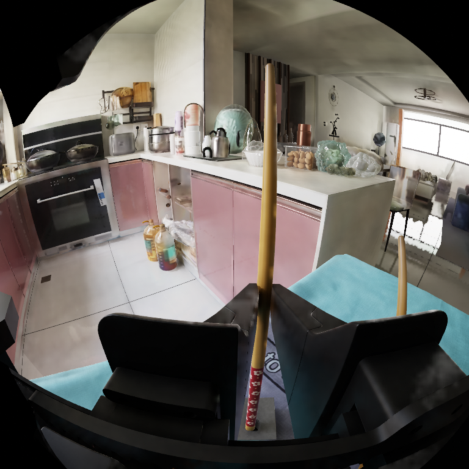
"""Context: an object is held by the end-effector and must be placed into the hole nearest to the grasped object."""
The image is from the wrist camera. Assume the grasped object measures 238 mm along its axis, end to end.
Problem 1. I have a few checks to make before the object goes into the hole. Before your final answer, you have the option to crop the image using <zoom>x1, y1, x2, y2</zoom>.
<zoom>200, 360, 300, 460</zoom>
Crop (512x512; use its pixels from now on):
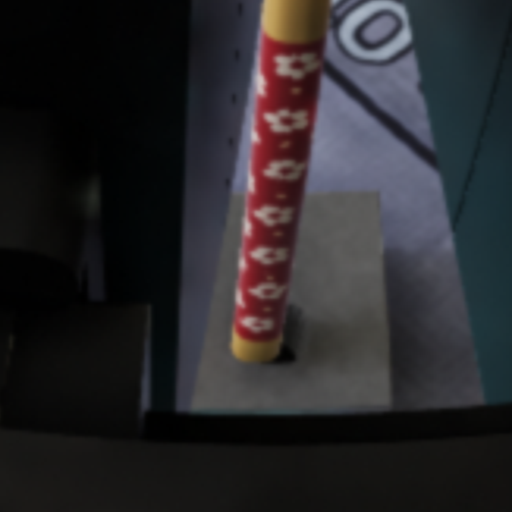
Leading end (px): (255, 346)
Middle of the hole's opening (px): (273, 332)
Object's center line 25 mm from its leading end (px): (265, 274)
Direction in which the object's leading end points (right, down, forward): [-0.01, 0.97, 0.25]
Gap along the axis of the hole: 0.14 cm
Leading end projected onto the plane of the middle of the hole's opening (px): (255, 348)
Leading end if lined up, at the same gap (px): (274, 330)

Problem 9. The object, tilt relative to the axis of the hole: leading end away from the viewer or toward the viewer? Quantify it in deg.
11° toward

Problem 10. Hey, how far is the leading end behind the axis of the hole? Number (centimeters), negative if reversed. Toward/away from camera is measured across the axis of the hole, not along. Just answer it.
-0.35

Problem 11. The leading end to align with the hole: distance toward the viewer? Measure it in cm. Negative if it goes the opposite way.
-0.35
